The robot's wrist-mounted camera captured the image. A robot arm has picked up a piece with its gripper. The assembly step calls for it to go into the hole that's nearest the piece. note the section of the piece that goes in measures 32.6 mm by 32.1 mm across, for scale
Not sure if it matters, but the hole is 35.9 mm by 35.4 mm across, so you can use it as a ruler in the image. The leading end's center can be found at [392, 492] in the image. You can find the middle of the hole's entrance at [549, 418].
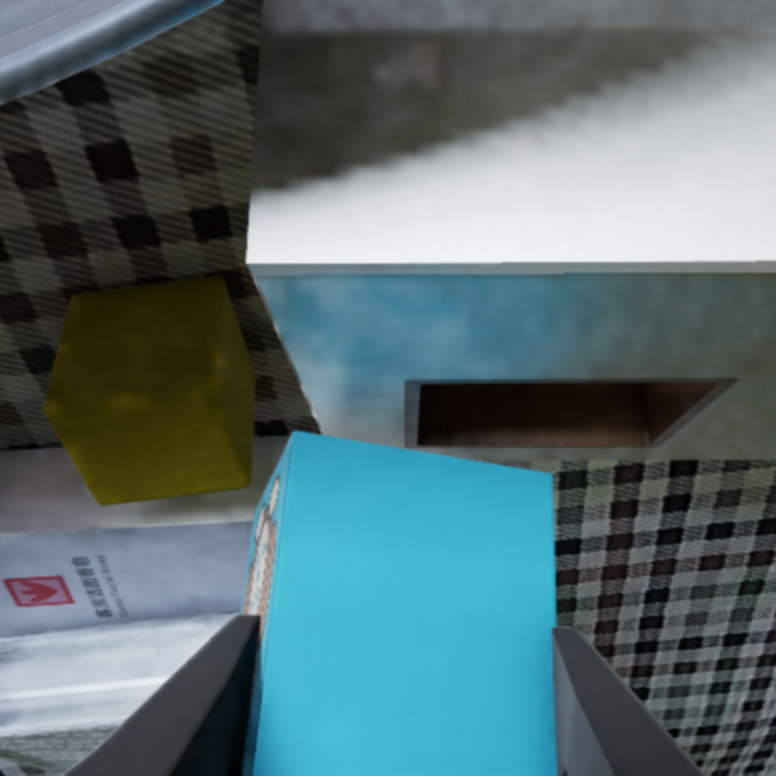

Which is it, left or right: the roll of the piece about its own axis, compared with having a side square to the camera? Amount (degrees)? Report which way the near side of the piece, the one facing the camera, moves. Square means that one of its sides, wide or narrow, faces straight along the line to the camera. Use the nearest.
12.7° right
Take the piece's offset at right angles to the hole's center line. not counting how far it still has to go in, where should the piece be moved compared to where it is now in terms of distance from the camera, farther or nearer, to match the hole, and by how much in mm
farther, 2.0 mm
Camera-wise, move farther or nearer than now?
Farther
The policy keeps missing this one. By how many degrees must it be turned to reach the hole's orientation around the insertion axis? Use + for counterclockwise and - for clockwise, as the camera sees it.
15.4°
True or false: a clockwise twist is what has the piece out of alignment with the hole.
True
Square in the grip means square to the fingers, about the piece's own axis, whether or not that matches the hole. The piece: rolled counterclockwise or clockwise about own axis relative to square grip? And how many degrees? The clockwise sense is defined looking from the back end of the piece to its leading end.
14.8° clockwise
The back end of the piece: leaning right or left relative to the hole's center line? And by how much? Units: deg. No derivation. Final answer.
3.0° left
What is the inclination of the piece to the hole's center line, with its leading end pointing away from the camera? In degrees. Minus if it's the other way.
10.3
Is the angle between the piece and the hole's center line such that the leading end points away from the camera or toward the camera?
away
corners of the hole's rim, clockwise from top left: [416, 383], [719, 382], [652, 444], [417, 445]
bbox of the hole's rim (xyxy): [416, 382, 719, 445]
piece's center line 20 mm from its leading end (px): [380, 652]
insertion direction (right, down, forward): [0.00, -0.94, 0.35]
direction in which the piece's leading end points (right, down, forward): [0.06, -0.86, 0.51]
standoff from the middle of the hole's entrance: 10.1 mm
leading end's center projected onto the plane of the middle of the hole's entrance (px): [392, 417]
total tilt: 10.8°
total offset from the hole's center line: 21.2 mm
